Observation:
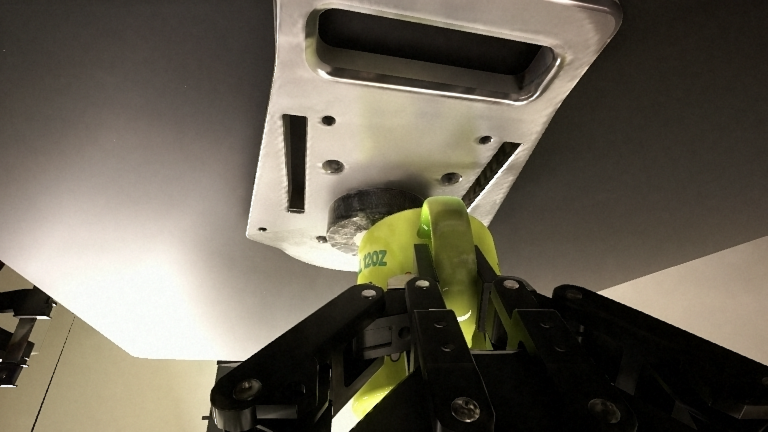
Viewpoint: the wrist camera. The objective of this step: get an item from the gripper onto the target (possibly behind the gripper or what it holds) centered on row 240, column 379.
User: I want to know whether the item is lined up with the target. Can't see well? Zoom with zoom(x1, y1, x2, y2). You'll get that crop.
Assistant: zoom(320, 92, 660, 432)
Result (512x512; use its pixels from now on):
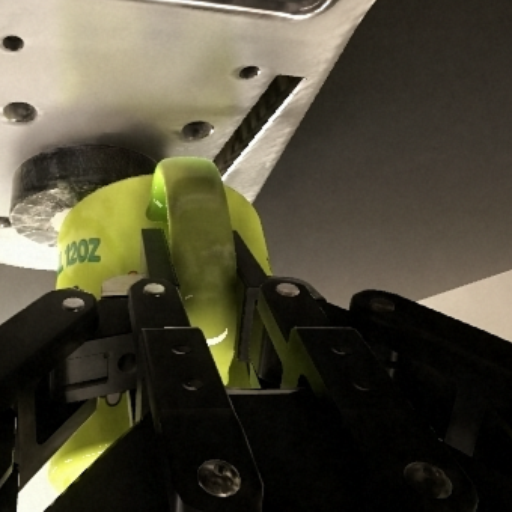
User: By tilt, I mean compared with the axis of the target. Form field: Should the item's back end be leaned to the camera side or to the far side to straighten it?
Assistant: The back end should be leaned 14° to the far side.
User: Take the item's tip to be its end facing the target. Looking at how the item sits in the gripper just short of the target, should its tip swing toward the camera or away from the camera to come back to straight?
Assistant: Its tip should swing 14° toward the camera.
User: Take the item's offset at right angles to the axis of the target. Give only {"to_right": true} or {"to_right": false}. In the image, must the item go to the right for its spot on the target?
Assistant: {"to_right": false}
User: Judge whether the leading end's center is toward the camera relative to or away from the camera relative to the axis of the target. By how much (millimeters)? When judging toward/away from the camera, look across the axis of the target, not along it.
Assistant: Toward, 4.6 mm
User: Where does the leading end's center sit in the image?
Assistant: [158, 241]
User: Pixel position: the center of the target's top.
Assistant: [90, 224]
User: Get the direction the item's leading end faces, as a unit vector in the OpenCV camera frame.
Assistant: [0.00, -0.74, 0.67]
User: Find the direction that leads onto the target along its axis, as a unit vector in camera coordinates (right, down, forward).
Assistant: [-0.02, -0.88, 0.47]
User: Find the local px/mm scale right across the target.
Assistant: 2.2
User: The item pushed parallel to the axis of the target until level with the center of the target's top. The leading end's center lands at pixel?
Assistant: [156, 217]
